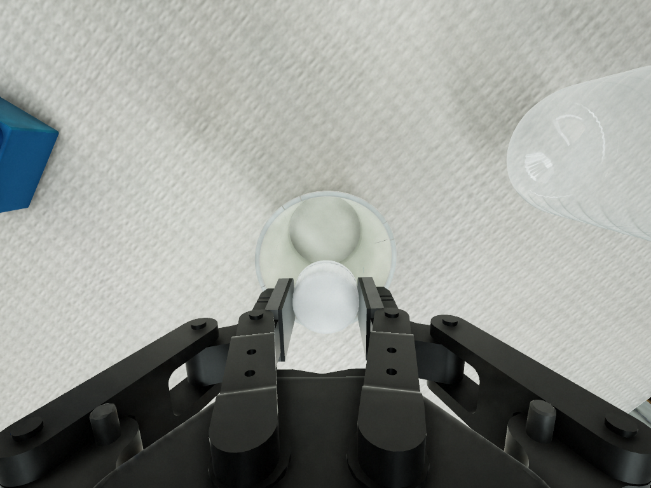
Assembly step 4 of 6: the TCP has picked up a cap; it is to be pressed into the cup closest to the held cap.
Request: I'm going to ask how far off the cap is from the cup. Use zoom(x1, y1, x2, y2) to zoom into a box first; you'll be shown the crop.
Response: zoom(200, 100, 500, 400)
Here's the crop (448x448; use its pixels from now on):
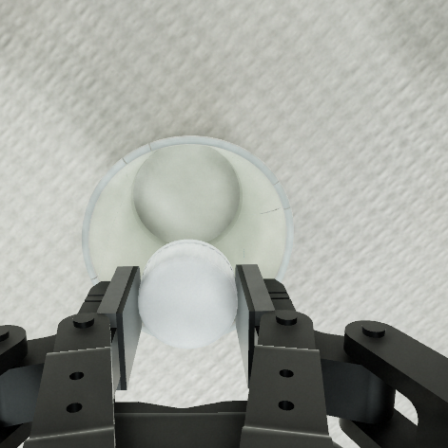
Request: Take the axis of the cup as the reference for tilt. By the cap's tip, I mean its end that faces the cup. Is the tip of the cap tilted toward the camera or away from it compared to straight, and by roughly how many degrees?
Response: Away from the camera, 2°
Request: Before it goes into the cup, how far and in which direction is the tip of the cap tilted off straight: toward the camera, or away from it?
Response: 2° away from the camera
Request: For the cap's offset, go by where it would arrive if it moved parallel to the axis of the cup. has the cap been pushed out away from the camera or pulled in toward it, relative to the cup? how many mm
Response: pushed out away from the camera, 13 mm
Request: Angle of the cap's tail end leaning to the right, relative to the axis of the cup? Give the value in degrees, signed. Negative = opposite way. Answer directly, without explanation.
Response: -1
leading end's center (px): (188, 283)
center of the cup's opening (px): (190, 245)
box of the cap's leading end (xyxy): [142, 239, 234, 326]
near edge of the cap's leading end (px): (187, 239)
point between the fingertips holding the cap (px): (187, 301)
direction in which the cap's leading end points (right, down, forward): [0.02, -0.23, 0.97]
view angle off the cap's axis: 21°
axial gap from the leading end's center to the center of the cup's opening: 1 mm
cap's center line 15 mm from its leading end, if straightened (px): (188, 302)
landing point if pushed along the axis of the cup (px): (188, 282)
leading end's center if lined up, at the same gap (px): (190, 246)
